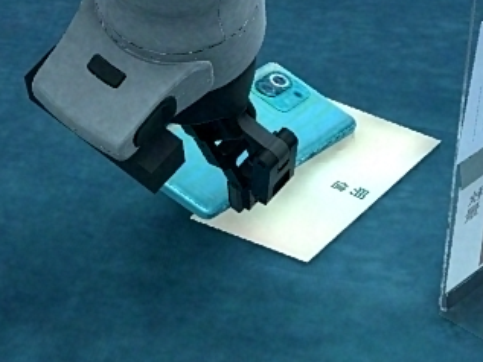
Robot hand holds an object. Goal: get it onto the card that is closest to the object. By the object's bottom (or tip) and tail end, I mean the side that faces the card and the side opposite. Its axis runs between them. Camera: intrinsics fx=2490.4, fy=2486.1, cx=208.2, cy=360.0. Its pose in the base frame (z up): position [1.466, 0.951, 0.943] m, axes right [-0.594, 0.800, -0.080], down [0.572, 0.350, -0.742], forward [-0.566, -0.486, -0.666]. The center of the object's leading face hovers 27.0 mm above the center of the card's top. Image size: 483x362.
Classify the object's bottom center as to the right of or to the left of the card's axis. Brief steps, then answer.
Bottom at (242, 145), card at (314, 176)
Gap along the axis ≈ 27.0 mm
Pushed straight on, it lands at (245, 180)
Its miss has a component of 69.2 px to the left
Scale that way ≈ 1.63 px/mm
Offset = 69.2 / 1.63 = 42.5 mm
Answer: Left

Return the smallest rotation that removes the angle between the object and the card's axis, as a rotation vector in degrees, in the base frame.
[18, 11, 0]

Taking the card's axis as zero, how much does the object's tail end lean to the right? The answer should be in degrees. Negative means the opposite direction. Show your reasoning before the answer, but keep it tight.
Bottom at (242, 145)
10 mm back along its center line: (246, 133)
If it were straight, that would be at (240, 132)
The difference has a component of 5.9 px to the right
At about 1.65 px/mm, that's 5.9 / 1.65 = 3.6 mm
Its tail end leans asin(3.6 / 10) = 21° that way, so its bottom points to the left
Answer: 21

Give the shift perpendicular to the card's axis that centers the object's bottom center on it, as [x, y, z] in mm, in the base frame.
[-24.7, 34.7, 0.0]

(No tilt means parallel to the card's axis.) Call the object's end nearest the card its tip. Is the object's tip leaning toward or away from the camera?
It's leaning away from the camera.

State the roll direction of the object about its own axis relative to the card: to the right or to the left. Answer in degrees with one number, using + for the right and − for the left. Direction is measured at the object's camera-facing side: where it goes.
-1

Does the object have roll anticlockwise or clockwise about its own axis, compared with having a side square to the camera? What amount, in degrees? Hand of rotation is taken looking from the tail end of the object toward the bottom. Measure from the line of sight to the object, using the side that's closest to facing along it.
Clockwise, 24°

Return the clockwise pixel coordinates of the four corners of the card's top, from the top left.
(183, 214), (317, 94), (442, 139), (311, 266)

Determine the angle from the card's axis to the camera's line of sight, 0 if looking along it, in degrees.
52°

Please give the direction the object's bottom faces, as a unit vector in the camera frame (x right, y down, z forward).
[-0.28, 0.69, 0.67]

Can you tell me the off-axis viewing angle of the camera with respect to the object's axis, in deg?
53°
